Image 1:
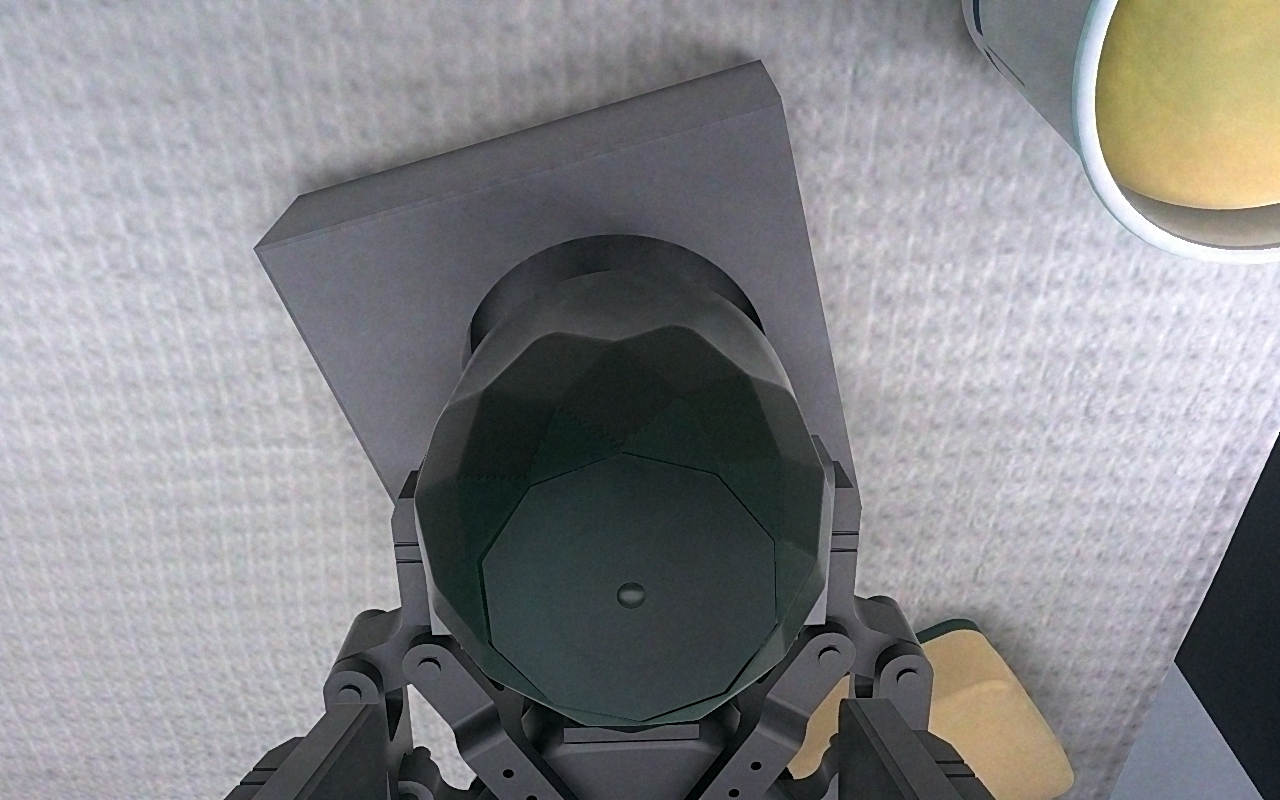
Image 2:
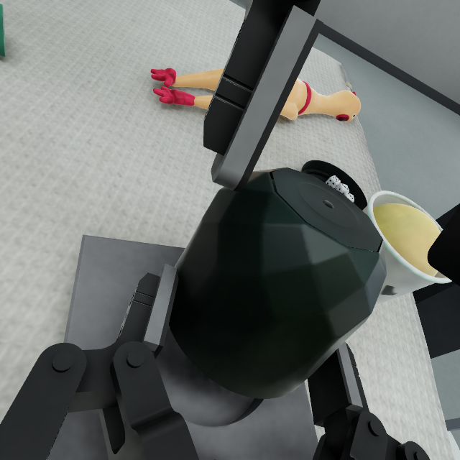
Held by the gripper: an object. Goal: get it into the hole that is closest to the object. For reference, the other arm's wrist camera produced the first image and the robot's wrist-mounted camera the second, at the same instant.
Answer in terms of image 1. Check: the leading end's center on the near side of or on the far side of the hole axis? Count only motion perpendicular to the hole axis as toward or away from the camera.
near side
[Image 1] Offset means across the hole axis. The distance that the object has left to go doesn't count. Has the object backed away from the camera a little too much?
No
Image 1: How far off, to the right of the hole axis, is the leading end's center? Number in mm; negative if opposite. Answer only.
+2
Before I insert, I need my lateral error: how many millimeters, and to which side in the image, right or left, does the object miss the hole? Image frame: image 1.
2 mm, right
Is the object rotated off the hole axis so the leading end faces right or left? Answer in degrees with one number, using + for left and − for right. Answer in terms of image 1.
+0.2
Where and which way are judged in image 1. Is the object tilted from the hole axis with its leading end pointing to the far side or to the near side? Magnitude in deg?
far side, 14.4°
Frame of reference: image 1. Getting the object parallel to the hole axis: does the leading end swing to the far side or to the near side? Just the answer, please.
near side
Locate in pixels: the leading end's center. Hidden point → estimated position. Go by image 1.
(625, 440)
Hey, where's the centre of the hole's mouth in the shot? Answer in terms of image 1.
(617, 378)
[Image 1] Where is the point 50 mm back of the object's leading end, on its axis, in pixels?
(627, 545)
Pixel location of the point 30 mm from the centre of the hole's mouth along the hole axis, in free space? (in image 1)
(615, 448)
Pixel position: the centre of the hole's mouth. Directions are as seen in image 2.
(212, 341)
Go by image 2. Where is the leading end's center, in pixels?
(242, 314)
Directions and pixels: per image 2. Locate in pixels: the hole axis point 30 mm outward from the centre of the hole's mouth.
(236, 320)
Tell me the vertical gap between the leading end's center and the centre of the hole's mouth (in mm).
32 mm
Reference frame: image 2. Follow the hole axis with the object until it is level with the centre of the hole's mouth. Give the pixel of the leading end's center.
(217, 336)
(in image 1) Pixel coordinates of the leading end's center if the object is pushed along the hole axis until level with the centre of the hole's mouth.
(625, 367)
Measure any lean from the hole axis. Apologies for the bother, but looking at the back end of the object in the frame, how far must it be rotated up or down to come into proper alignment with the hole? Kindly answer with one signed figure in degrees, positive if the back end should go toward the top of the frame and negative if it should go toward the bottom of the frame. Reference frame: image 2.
-14.2°
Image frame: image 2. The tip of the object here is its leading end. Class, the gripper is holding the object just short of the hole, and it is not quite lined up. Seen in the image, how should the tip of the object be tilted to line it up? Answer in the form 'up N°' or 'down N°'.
up 14.2°
